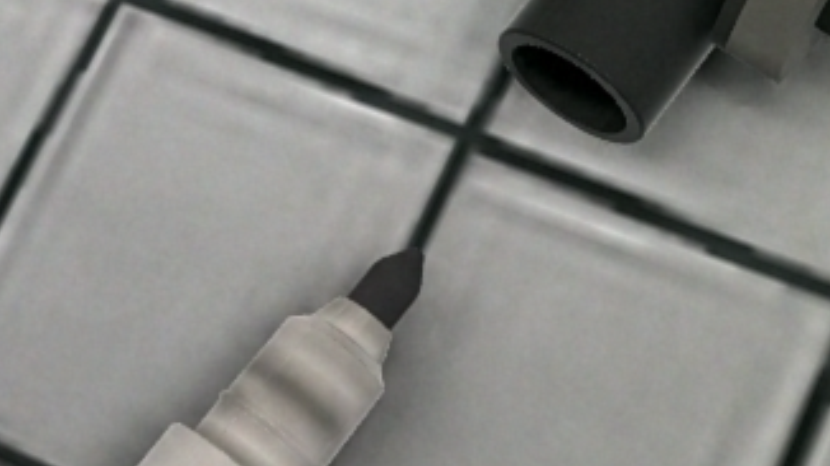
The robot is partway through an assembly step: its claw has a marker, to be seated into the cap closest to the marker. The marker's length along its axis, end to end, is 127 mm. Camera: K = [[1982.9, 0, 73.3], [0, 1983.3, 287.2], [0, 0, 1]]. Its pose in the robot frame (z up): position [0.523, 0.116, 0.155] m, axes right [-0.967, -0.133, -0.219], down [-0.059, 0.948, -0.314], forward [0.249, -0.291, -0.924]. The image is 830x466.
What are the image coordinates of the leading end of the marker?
[419, 251]

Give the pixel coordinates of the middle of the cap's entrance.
[568, 89]

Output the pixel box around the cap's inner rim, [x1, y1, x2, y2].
[512, 44, 625, 133]

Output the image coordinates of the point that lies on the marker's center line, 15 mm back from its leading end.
[315, 379]

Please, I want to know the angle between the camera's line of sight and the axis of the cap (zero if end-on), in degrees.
70.4°

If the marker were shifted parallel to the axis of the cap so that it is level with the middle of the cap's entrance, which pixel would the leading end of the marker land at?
[547, 87]

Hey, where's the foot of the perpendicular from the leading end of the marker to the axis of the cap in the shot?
[437, 256]

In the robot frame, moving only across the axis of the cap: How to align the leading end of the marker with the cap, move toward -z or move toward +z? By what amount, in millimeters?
+z, 2 mm

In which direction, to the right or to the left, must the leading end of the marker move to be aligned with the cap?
right

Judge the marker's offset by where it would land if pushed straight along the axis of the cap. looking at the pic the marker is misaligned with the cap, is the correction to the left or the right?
to the right

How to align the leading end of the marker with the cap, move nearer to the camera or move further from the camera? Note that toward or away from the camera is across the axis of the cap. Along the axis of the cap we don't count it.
nearer

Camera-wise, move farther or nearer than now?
Nearer

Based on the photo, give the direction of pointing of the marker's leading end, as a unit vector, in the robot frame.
[-0.54, -0.84, -0.01]

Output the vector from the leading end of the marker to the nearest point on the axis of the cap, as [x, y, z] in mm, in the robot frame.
[-1.9, 1.2, 2.3]

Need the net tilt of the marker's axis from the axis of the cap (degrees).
0.8°
